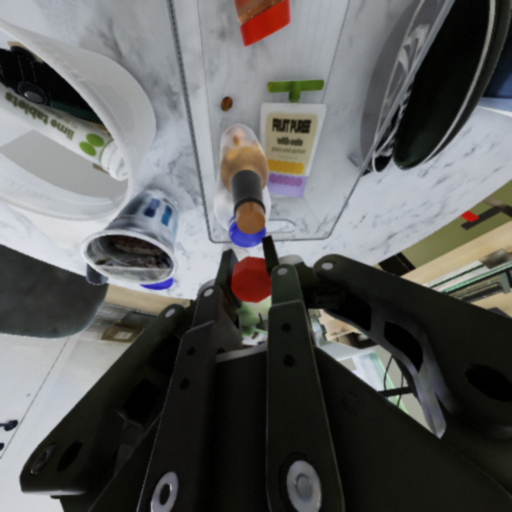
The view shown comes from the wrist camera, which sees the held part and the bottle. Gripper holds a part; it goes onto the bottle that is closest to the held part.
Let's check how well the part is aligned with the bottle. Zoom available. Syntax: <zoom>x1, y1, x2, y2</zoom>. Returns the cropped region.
<zoom>200, 190, 320, 310</zoom>
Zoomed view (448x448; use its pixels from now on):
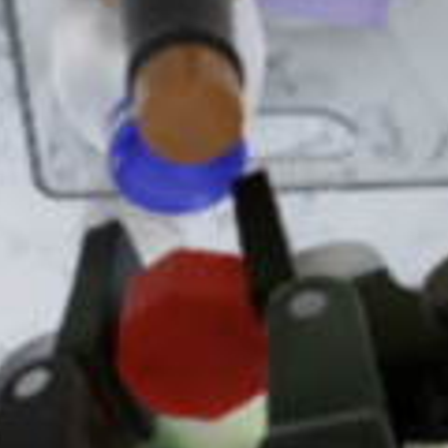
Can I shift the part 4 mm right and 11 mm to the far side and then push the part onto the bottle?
Not yet. That move goes the wrong way. Tilt the part's back end 5° right and 23° to the far side, pivoting on its leading end. Shift the part 4 mm right and 11 mm to the near side. Then slide it straight on.
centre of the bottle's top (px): (191, 124)
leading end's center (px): (198, 311)
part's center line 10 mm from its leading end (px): (196, 347)
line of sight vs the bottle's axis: 38°
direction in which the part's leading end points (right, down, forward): [0.01, -0.44, 0.90]
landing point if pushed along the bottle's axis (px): (177, 171)
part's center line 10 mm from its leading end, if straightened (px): (205, 364)
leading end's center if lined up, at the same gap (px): (216, 265)
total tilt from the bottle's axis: 24°
